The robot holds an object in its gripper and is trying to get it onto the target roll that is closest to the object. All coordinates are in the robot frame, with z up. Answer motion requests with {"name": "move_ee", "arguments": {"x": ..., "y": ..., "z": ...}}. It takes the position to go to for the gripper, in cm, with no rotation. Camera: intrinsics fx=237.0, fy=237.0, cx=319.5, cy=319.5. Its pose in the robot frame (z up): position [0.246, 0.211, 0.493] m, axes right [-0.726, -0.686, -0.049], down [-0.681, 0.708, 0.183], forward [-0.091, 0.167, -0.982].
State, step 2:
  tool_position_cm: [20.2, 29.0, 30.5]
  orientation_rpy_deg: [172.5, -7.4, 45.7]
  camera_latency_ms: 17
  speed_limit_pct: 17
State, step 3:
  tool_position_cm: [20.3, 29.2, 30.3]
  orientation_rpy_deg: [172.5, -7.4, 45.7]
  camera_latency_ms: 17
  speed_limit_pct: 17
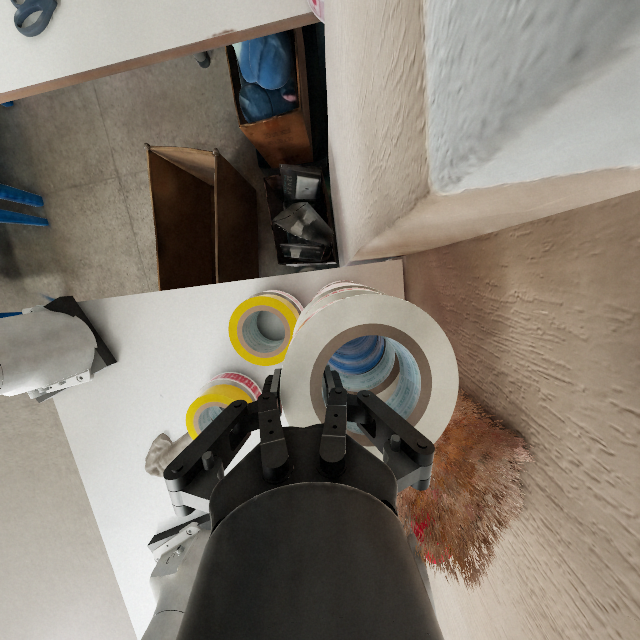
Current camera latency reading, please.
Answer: 17 ms
